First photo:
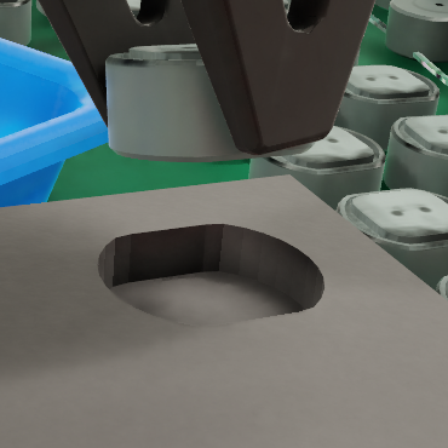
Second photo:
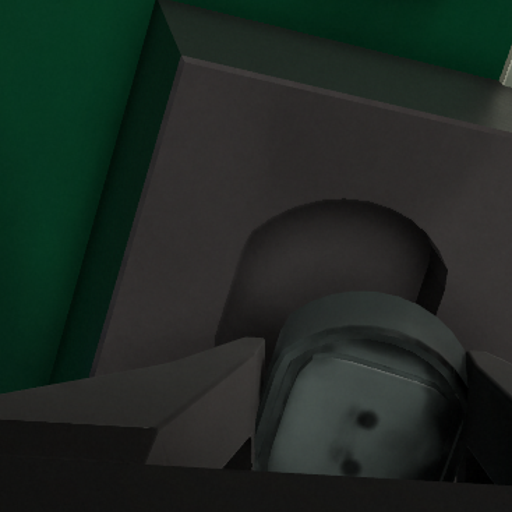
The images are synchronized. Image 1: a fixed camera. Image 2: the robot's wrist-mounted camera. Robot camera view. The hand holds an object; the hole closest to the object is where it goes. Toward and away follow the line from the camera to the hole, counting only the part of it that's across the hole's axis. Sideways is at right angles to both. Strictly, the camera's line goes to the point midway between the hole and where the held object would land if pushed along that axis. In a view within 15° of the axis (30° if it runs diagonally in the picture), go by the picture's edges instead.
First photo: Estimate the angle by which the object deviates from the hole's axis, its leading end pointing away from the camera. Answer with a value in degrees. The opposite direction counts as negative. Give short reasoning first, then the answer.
If it were straight, the object would be seen about 68° from end-on
It's seen about 83° from end-on
Its rear end leans 83 - 68 = 15° away from the camera, so its leading end points toward the camera
=> -15

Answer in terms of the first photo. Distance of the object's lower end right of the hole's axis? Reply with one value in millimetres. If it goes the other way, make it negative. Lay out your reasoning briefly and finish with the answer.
Leading end at [212, 151], hole at [211, 271]
Gap along the axis ≈ 18.8 mm
Pushed straight in, it lands at [200, 274]
Its miss has a component of 10.6 px left
Scale that way ≈ 6.96 px/mm
Offset = 10.6 / 6.96 = 1.5 mm
=> -1.5

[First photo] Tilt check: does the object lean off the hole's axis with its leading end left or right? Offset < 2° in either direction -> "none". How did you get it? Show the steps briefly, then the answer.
Leading end at [212, 151]
10 mm back along its center line: [211, 76]
If it were straight, that would be at [219, 80]
The difference has a component of 8.8 px left
At about 7.53 px/mm, that's 8.8 / 7.53 = 1.2 mm
Its rear end leans asin(1.2 / 10) = 7° that way, so its leading end points right
=> right

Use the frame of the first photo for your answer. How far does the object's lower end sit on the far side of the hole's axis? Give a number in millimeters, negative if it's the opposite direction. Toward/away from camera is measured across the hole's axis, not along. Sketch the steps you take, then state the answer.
The first photo: leading end at [212, 151], hole at [211, 271]
The second photo: leading end at [362, 394], hole at [331, 312]
Let g be the gap along the axis, d the offset away from the first photo's camera, and s the offset to the right in the first photo
s ≈ -1.5 mm
In the first photo it looks 16.2 mm out along the axis: 0.89 g + 0.45 d = 16.2
In the second photo it looks 10.7 mm out along the axis: 0.49 g - 0.81 d - 0.31 s = 10.7
Solving: g = 18.8 mm, d = -1.2 mm
=> -1.2
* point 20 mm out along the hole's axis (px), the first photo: [224, 140]
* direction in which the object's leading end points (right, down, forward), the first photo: [0.01, 0.96, 0.29]
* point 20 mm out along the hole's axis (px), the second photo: [366, 384]
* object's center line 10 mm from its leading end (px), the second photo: [360, 430]
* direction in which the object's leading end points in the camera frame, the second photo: [0.01, -0.26, 0.97]
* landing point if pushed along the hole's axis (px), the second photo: [330, 325]

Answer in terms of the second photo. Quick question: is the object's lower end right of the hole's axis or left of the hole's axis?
left

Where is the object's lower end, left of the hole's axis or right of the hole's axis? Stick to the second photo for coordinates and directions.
left
